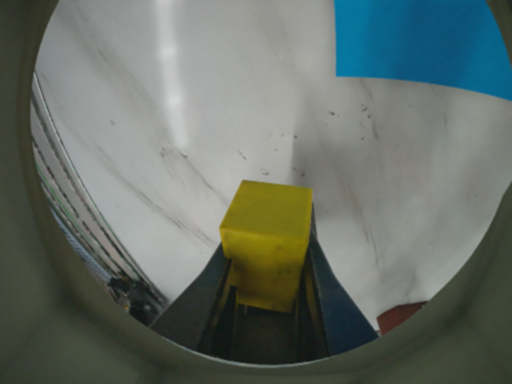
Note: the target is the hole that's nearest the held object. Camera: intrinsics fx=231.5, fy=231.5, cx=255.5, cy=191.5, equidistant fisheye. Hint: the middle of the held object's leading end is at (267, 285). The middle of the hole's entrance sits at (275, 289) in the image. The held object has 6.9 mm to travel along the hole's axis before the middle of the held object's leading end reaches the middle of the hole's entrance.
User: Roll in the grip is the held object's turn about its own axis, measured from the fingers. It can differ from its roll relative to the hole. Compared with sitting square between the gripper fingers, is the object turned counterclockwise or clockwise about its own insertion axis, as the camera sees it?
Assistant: Clockwise
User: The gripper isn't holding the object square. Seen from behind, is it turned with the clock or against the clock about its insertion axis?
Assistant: It's turned with the clock.
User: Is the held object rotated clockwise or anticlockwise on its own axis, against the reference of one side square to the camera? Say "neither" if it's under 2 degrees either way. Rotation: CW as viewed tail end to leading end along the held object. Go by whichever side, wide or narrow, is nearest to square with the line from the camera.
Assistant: Clockwise
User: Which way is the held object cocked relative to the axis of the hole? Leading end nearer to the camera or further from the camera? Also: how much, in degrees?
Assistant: 7 degrees nearer
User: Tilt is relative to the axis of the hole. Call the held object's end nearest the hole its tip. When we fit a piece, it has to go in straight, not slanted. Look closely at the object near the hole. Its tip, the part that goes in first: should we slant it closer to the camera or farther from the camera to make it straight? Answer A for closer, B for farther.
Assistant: B
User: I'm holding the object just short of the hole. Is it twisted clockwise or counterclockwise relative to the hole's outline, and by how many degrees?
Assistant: Clockwise, 9 degrees.
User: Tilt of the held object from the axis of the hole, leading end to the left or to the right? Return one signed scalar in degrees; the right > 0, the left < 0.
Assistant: 1
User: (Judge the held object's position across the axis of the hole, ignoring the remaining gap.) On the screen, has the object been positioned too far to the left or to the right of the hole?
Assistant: It has been positioned too far to the left.
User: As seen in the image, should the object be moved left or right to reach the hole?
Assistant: Right
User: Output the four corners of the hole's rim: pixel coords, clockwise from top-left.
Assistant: (249, 263), (302, 265), (304, 316), (244, 314)
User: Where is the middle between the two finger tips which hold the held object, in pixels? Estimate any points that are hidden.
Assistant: (270, 237)
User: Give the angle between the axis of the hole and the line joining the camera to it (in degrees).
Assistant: 21
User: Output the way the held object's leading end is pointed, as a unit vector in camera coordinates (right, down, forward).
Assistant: [0.02, 0.79, 0.61]
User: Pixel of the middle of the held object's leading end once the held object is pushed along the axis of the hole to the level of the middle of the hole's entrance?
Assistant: (267, 289)
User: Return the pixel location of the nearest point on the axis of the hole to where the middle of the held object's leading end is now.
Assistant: (276, 285)
